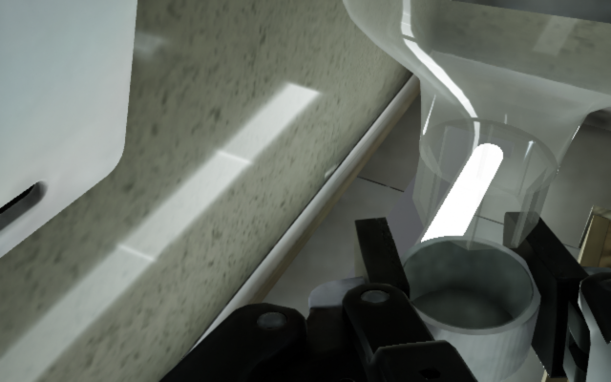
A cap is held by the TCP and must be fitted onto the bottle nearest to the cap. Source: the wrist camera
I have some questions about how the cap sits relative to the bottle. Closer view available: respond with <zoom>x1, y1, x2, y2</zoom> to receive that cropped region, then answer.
<zoom>350, 120, 610, 380</zoom>
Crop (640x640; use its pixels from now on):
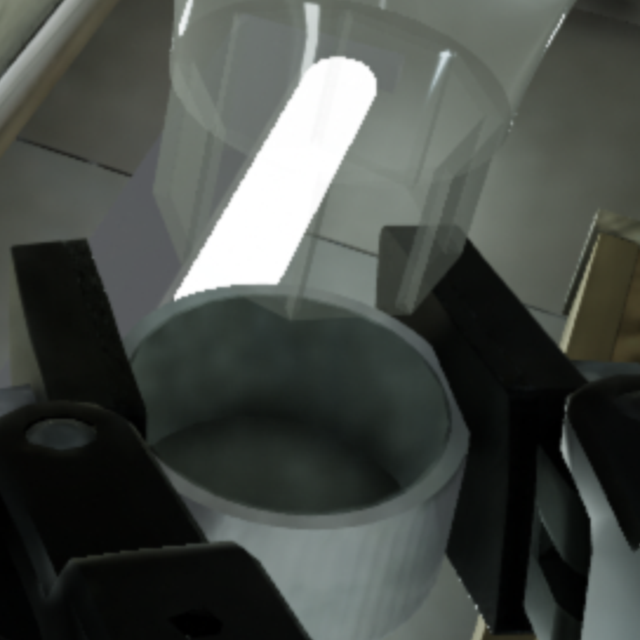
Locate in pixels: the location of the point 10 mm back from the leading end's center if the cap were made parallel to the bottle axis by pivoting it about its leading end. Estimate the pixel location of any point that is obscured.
(264, 477)
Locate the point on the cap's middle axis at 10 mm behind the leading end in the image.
(273, 479)
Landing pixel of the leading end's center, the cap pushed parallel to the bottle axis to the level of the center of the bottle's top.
(318, 266)
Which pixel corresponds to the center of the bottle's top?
(304, 222)
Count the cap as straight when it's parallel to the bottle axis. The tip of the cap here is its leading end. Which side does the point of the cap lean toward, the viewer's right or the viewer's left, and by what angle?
The viewer's left, 5°
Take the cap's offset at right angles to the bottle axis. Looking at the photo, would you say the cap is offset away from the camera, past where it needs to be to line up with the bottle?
No
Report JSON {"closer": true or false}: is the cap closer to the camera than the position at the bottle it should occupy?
{"closer": true}
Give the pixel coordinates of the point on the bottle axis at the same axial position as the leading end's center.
(272, 350)
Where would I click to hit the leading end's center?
(285, 396)
